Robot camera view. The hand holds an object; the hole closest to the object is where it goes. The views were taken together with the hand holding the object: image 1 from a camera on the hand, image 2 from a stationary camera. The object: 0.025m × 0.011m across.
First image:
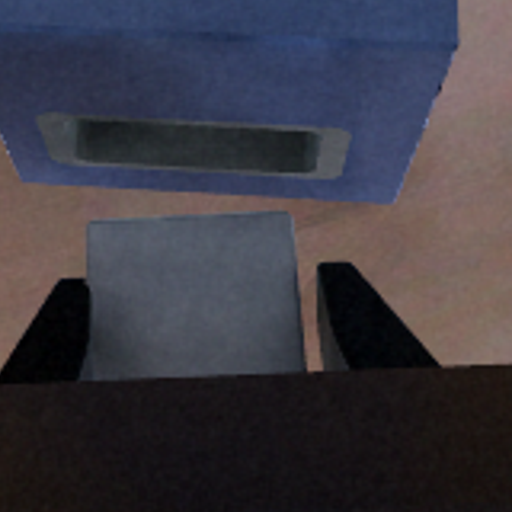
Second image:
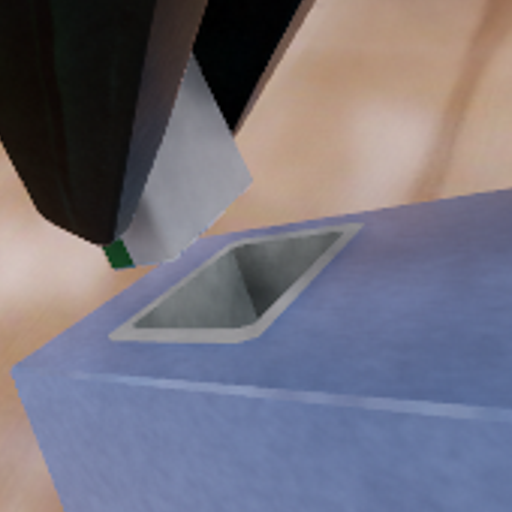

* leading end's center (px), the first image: (188, 223)
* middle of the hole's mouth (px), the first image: (192, 147)
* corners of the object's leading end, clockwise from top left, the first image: (83, 218), (292, 207), (288, 228), (91, 238)
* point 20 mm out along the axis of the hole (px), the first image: (183, 312)
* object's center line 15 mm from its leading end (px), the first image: (196, 348)
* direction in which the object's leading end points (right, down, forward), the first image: [-0.03, -0.91, 0.41]
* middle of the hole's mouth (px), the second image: (240, 277)
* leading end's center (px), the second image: (186, 226)
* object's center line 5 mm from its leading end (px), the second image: (171, 195)
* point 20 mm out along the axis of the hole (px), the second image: (188, 138)
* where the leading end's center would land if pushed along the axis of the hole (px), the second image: (206, 280)
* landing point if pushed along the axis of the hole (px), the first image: (192, 160)
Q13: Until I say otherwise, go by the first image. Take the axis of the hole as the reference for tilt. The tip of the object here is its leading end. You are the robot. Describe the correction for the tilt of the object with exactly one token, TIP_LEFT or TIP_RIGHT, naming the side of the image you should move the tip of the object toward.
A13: TIP_RIGHT
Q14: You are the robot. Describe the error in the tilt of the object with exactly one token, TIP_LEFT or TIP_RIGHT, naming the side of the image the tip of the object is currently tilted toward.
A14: TIP_LEFT
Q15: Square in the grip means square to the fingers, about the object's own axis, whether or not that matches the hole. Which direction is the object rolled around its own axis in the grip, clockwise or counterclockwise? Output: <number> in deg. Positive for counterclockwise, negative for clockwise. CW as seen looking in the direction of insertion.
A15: 2
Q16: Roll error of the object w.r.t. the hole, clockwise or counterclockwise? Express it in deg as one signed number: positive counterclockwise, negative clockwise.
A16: 0
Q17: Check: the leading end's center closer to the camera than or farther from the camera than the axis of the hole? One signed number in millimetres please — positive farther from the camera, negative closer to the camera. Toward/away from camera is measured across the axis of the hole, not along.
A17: 5.1
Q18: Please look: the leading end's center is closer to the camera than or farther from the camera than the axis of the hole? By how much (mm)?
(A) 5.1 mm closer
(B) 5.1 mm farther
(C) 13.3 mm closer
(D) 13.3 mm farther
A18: B
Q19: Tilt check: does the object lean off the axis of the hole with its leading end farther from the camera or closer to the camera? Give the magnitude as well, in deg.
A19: closer, 1°
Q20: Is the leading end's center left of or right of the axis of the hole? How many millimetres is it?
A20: 0.0 mm
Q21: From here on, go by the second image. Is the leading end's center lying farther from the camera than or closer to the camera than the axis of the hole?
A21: farther
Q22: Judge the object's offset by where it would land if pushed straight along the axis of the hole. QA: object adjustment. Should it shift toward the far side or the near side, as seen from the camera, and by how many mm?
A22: Near side, 3.0 mm
